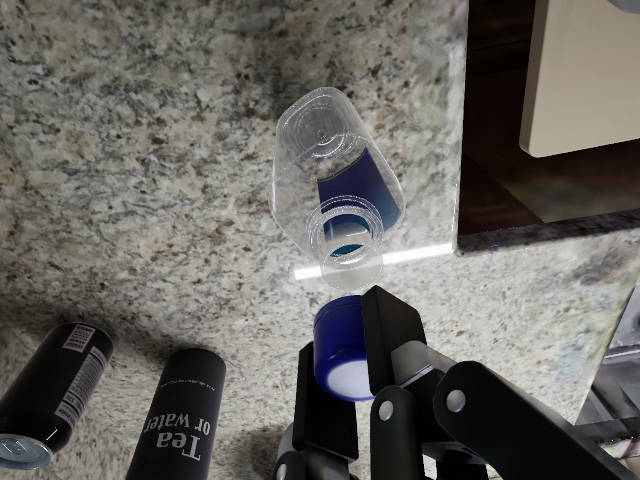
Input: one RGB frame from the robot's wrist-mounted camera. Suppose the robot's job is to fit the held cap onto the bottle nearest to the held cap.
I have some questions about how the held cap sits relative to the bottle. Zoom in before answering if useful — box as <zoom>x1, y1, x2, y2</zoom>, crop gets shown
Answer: <zoom>220, 190, 440, 410</zoom>
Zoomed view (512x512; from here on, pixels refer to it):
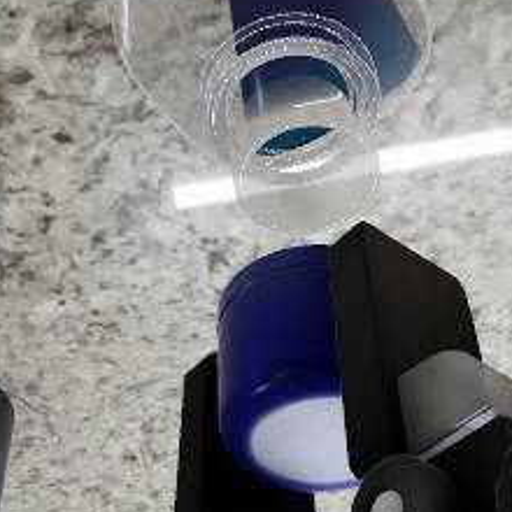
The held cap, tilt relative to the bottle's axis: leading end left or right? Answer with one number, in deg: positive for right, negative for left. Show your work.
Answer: Leading end at [312, 312]
20 mm back along its center line: [324, 421]
If it were straight, that would be at [333, 418]
The difference has a component of 9.0 px left
At about 7.08 px/mm, that's 9.0 / 7.08 = 1.3 mm
Its rear end leans asin(1.3 / 20) = 4° that way, so its leading end points right
So: 4
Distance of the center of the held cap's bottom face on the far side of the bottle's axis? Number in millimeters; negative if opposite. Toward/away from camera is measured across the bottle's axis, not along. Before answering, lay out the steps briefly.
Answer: Leading end at [312, 312], bottle at [307, 178]
Gap along the axis ≈ 17.6 mm
Pushed straight on, it lands at [298, 238]
Its miss has a component of 56.8 px away from the camera
Scale that way ≈ 4.37 px/mm
Offset = 56.8 / 4.37 = 13.0 mm
So: 13.0
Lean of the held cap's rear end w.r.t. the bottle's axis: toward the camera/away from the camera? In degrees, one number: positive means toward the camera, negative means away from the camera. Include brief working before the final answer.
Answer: If it were straight, the held cap would be seen about 48° from end-on
It's seen about 49° from end-on
Its rear end leans 49 - 48 = 1° away from the camera, so its leading end points toward the camera
So: -1
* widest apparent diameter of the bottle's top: 150 px
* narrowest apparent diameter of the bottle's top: 116 px
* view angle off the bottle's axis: 39°
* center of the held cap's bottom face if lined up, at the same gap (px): [323, 250]
